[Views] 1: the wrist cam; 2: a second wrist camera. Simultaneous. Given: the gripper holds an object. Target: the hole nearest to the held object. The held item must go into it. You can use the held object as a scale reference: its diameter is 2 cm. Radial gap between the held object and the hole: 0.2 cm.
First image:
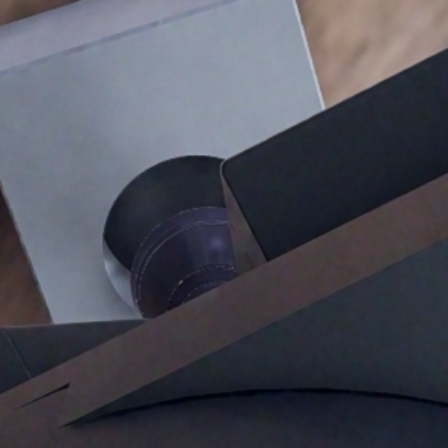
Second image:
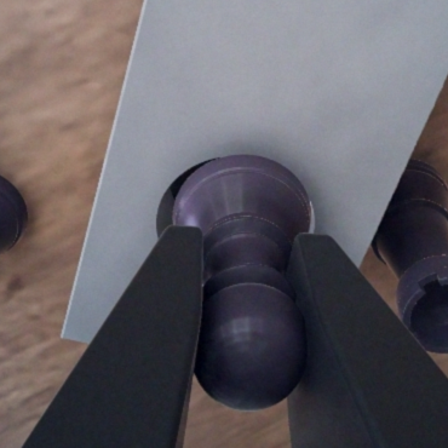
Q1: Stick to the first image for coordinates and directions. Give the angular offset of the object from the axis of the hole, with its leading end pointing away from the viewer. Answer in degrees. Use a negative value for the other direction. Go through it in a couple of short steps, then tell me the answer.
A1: Leading end at (206, 278)
10 mm back along its center line: (216, 310)
If it were straight, that would be at (216, 306)
The difference has a component of 4.0 px away from the viewer
At about 7.46 px/mm, that's 4.0 / 7.46 = 0.5 mm
Its back end leans asin(0.5 / 10) = 3° that way, so its leading end points toward the viewer
=> -3
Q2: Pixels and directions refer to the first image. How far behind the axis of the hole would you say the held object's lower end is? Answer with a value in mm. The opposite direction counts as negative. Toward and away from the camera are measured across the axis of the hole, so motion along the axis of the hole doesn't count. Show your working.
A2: The first image: leading end at (206, 278), hole at (194, 243)
The second image: leading end at (242, 216), hole at (235, 226)
Let g be the gap along the axis, d the offset away from the first image's camera, and s the offset to the right in the first image
s ≈ 0.1 mm
In the first image it looks 4.8 mm out along the axis: 0.34 g + 0.94 d = 4.8
In the second image it looks -1.4 mm out along the axis: 0.56 g - 0.8 d - 0.23 s = -1.4
Solving: g = 3.2 mm, d = 4.0 mm
=> 4.0
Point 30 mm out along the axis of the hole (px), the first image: (223, 332)
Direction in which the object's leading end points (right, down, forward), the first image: [-0.13, -0.37, 0.92]
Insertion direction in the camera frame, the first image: [-0.12, -0.32, 0.94]
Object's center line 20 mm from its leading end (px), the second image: (247, 308)
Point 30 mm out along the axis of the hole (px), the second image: (233, 391)
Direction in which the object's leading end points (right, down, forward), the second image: [-0.05, -0.32, 0.94]
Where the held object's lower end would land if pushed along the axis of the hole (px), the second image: (242, 204)
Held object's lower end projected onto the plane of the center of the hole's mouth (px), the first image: (204, 269)
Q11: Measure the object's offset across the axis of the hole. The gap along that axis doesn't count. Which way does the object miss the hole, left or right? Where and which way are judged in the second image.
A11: right
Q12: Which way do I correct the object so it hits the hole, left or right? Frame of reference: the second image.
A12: left
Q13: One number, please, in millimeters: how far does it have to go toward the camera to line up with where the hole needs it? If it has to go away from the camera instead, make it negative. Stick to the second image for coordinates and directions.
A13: -3.8 mm
